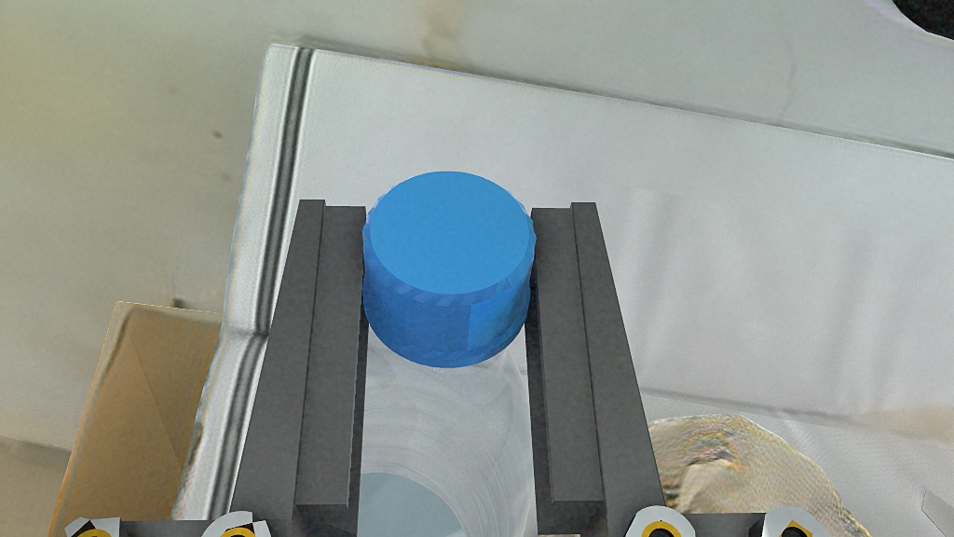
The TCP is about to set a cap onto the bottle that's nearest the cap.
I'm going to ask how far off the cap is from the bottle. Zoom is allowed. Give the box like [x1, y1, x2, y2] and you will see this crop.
[280, 140, 580, 440]
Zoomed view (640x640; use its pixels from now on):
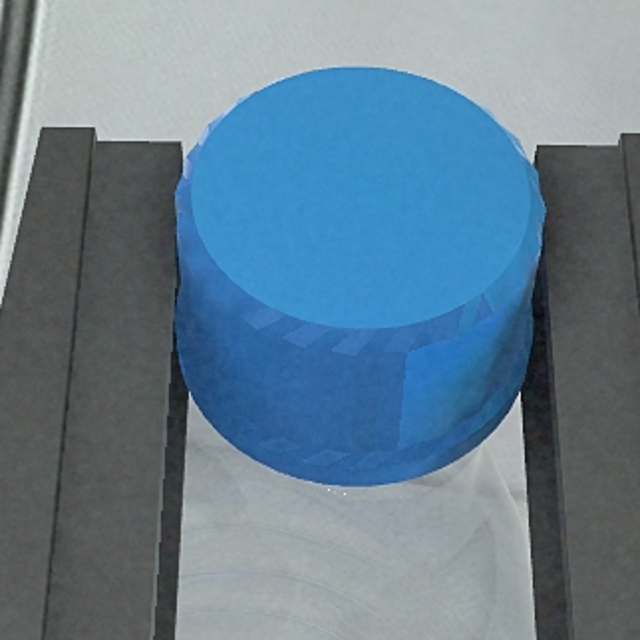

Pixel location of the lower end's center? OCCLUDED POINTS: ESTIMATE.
(354, 332)

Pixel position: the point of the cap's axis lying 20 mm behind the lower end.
(361, 196)

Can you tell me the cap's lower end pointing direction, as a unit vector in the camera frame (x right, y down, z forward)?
[-0.06, 0.59, 0.80]

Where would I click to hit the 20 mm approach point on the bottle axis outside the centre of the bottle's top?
(400, 249)

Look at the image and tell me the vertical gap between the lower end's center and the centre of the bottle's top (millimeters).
4.3 mm

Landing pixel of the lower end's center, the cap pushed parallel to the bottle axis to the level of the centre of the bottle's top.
(347, 357)

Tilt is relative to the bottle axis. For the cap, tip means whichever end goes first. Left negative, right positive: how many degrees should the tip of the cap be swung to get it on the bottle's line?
-7°

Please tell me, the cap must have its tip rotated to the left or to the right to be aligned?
To the left.

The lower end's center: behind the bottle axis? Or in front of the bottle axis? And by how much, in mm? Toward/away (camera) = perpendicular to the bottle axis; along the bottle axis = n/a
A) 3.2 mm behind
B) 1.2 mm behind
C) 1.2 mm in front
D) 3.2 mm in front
B

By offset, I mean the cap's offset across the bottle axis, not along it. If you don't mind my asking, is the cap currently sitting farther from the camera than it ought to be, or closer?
farther

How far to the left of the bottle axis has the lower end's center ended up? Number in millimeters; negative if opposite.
1.9

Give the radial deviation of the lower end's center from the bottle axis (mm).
2.3 mm
